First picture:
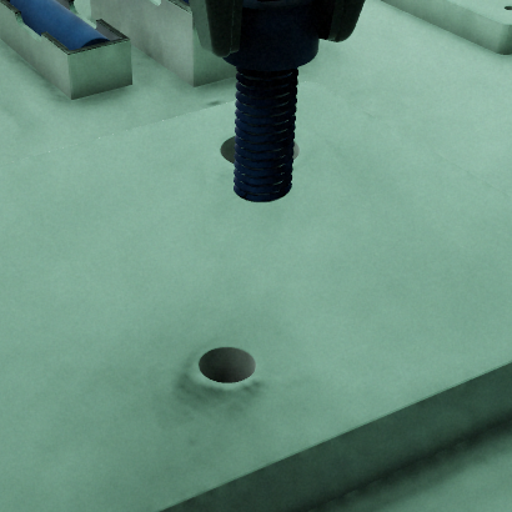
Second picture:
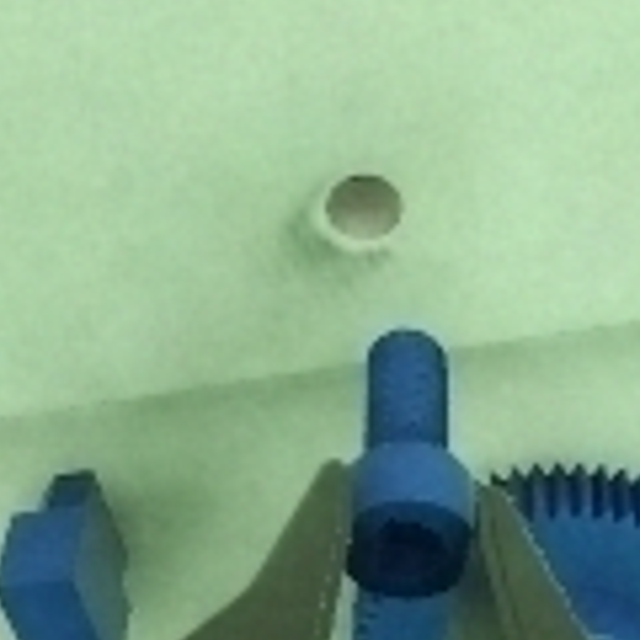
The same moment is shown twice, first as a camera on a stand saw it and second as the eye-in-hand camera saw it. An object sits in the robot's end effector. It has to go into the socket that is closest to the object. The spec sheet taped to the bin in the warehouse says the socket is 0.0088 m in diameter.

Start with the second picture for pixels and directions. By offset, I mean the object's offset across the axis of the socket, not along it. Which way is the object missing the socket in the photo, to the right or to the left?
It's missing it to the right.
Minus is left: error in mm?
5.1 mm
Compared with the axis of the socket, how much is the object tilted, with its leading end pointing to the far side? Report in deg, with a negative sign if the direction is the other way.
-1
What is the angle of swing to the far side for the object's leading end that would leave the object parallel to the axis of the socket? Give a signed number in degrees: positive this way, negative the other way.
+1
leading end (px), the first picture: (262, 189)
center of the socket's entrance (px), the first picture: (227, 364)
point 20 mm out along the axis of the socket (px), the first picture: (228, 258)
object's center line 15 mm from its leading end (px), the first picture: (266, 89)
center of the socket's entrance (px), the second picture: (364, 208)
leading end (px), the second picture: (407, 360)
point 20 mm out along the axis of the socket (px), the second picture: (359, 304)
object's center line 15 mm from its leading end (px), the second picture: (407, 456)
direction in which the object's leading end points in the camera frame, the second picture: [-0.04, -0.63, 0.77]
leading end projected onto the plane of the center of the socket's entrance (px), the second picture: (407, 207)
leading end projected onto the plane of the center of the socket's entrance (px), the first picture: (256, 356)
